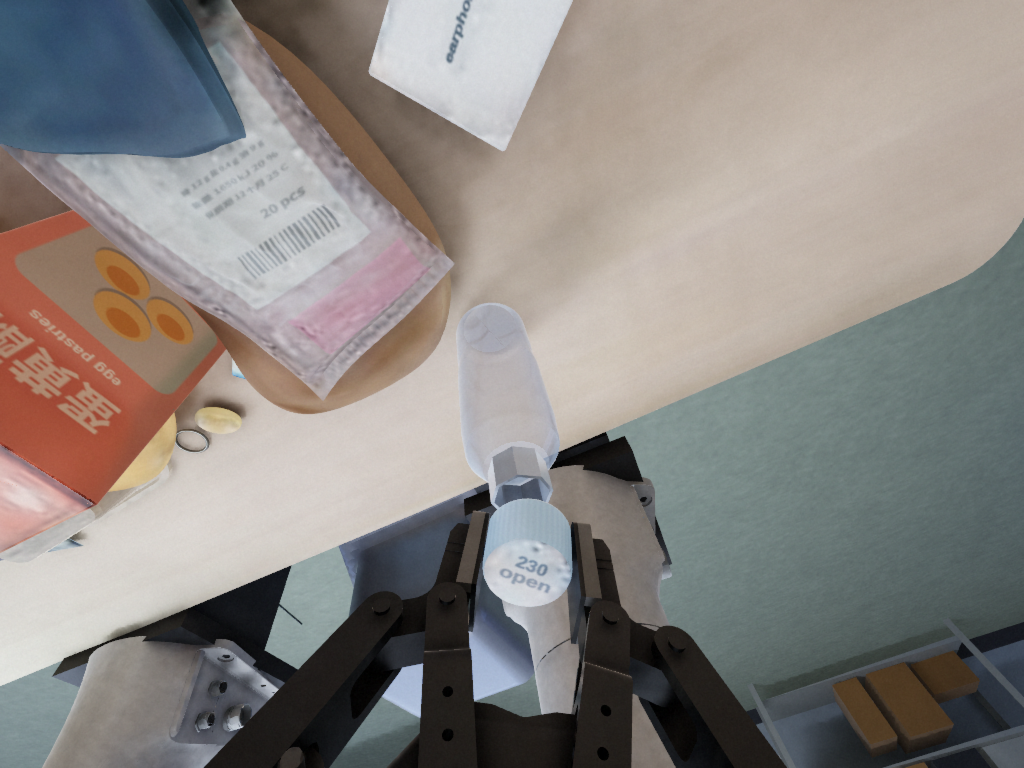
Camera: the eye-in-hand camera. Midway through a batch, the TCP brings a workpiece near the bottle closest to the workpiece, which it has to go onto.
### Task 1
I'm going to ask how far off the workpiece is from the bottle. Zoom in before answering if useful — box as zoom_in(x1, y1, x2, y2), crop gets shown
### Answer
zoom_in(450, 440, 630, 620)
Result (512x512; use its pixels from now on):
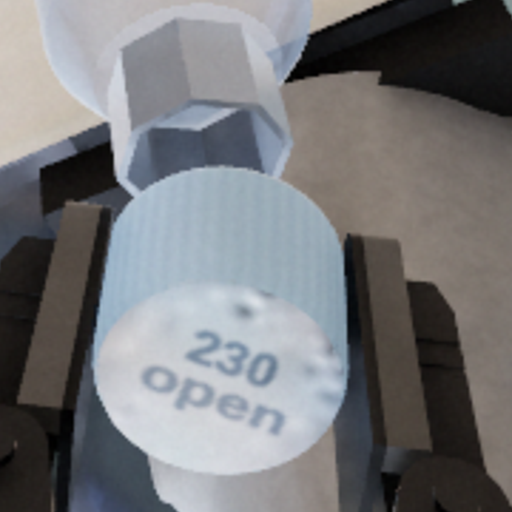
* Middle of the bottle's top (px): (205, 161)
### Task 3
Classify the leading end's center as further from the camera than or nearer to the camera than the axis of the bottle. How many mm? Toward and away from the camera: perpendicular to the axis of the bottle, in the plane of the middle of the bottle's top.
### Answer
Nearer, 3 mm
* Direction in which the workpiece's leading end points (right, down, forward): [0.07, -0.36, 0.93]
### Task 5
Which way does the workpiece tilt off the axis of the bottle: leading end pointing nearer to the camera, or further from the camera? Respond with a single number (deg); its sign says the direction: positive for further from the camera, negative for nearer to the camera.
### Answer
14
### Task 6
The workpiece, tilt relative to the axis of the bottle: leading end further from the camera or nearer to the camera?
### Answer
Further
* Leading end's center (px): (224, 262)
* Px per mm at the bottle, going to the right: 6.3
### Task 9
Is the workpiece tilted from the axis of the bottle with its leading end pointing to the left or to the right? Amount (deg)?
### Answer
Right, 9°
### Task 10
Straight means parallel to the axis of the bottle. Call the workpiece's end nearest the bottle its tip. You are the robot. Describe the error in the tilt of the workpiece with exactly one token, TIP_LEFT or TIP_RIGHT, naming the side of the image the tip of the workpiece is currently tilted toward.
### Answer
TIP_RIGHT
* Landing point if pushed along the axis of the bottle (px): (201, 147)
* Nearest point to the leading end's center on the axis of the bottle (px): (227, 277)
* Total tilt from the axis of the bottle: 17°
